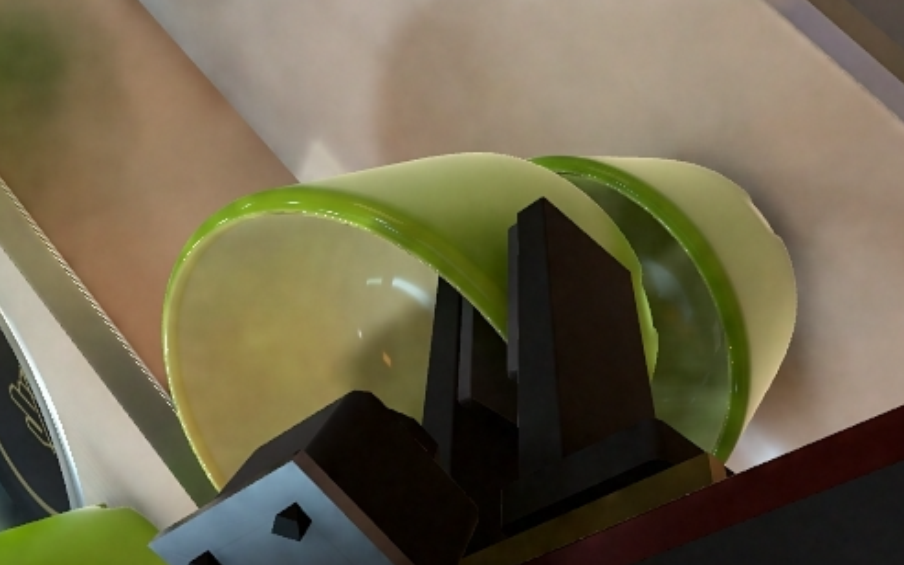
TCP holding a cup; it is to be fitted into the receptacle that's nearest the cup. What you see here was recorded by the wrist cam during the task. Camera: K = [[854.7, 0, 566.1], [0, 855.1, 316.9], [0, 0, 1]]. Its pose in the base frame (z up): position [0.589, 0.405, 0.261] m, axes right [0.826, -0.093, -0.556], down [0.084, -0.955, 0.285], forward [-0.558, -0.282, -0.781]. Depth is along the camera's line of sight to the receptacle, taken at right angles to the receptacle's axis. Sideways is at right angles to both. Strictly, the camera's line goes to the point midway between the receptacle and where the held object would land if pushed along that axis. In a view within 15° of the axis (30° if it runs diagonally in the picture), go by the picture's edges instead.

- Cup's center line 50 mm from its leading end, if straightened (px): (375, 370)
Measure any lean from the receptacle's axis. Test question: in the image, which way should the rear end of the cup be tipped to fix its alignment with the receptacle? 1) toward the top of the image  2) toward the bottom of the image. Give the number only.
1
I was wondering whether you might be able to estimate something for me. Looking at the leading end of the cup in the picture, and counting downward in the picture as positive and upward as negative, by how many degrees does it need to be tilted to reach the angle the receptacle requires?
+10.4°
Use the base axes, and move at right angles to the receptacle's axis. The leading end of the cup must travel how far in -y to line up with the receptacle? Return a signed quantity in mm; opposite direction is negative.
15.2
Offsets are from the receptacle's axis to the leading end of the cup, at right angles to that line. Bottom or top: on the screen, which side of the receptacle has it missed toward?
top
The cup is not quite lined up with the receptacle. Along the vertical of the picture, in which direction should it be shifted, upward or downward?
Downward
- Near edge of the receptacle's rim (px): (705, 283)
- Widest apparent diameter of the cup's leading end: 324 px
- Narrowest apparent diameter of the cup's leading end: 254 px
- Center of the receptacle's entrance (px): (563, 350)
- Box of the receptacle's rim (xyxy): [431, 175, 726, 511]
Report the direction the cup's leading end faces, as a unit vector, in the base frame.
[-0.14, 0.13, -0.98]
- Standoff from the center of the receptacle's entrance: 13.1 mm
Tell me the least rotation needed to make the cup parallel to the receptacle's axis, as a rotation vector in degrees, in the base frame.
[-8, -8, 0]
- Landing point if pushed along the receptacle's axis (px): (533, 298)
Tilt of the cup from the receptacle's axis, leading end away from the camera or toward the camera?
Away
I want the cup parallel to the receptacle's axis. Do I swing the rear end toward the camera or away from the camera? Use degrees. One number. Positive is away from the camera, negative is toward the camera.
3.7
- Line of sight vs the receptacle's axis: 39.9°
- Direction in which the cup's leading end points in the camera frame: [0.42, -0.42, 0.81]
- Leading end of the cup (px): (505, 310)
